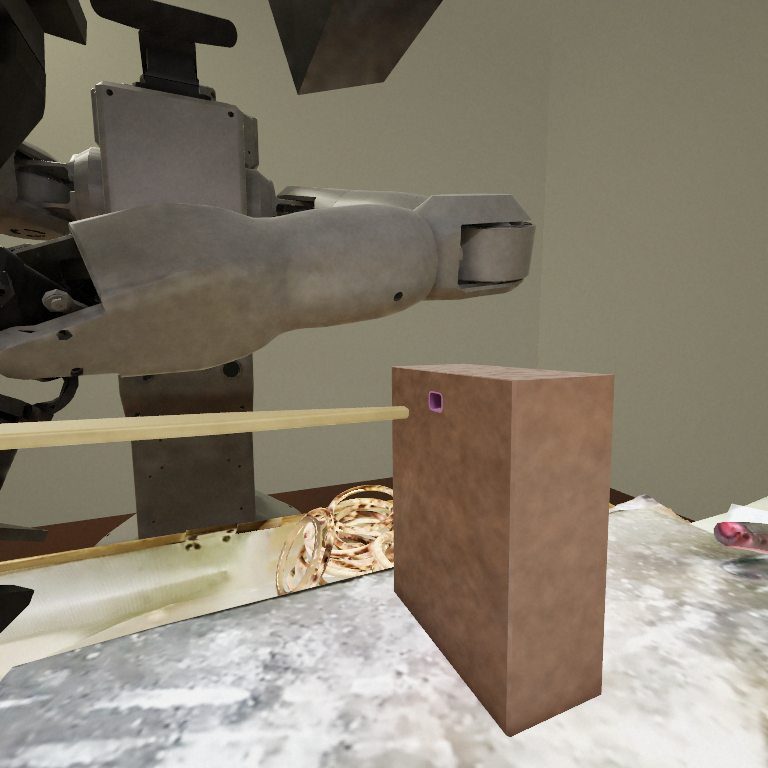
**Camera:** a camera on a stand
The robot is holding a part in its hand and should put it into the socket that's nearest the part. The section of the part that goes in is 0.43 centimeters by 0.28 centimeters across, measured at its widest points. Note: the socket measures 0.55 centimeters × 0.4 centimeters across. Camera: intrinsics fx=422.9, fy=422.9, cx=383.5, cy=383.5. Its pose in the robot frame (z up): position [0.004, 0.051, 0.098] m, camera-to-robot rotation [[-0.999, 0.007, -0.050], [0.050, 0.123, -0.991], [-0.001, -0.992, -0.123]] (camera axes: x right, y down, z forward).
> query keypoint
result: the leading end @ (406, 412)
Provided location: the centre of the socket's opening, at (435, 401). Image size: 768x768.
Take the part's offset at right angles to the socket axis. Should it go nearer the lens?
Yes

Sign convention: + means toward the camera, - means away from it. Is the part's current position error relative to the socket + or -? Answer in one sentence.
The error is -.

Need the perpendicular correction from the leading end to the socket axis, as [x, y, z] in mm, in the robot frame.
[-1.3, 3.5, 2.7]

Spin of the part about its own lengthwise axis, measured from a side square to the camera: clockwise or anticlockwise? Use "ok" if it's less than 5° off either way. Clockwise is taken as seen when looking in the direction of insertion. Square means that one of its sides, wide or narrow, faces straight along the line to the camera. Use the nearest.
clockwise

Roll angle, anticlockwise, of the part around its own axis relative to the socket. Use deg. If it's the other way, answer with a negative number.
-7

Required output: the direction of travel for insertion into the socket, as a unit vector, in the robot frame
[-0.94, -0.35, 0.00]

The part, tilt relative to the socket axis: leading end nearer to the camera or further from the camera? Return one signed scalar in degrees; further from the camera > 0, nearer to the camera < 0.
0

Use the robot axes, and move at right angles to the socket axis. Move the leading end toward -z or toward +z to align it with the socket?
+z

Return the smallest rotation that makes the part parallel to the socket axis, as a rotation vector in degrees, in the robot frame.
[0, 1, 0]

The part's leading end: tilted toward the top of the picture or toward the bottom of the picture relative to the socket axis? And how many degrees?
1° down

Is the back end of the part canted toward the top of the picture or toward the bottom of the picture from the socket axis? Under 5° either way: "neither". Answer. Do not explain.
neither

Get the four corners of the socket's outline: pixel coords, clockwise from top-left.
(429, 392), (441, 394), (441, 411), (429, 408)

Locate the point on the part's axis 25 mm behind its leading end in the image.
(303, 418)

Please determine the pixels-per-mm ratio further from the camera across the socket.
2.1

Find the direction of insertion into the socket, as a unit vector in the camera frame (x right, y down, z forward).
[0.92, -0.05, 0.39]

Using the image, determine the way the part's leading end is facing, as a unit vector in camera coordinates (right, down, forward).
[0.92, -0.03, 0.39]

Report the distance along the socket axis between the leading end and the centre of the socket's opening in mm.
6 mm

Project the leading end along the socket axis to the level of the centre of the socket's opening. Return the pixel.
(427, 410)

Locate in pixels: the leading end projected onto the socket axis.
(413, 403)

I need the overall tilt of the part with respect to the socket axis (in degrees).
1
